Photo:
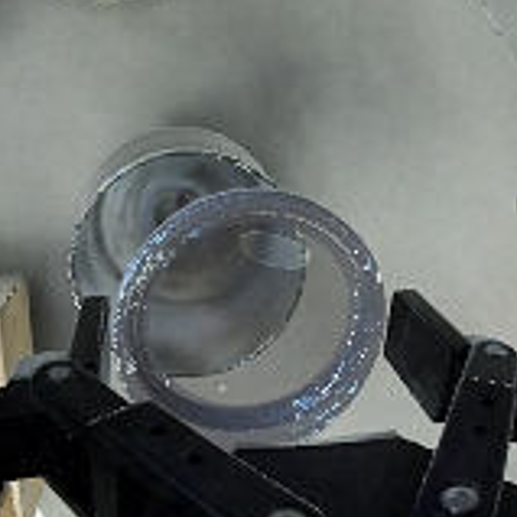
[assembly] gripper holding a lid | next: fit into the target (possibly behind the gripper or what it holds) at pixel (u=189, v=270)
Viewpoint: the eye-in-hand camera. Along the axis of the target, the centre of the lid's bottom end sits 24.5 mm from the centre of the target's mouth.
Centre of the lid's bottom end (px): [245, 309]
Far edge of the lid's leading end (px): [275, 405]
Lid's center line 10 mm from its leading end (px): [251, 324]
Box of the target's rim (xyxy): [74, 155, 301, 374]
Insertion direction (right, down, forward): [0.01, -0.14, 0.99]
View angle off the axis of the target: 16°
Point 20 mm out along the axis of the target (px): [193, 289]
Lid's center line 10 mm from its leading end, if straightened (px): [251, 321]
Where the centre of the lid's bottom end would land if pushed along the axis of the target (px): [234, 284]
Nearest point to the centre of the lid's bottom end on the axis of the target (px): [194, 293]

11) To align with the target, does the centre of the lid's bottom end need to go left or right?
Left

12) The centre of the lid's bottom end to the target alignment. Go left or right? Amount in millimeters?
12.8 mm left

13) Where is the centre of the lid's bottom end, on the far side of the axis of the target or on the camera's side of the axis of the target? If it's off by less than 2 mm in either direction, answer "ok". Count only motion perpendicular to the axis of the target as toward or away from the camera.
Far side

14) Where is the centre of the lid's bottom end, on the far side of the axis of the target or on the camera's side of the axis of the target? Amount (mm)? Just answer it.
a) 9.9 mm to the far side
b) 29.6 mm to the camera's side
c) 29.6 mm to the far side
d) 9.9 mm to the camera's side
a

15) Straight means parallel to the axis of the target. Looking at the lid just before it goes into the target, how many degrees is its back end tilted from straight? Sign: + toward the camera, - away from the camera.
-6°

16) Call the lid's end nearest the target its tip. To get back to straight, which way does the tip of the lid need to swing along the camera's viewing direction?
Away from the camera
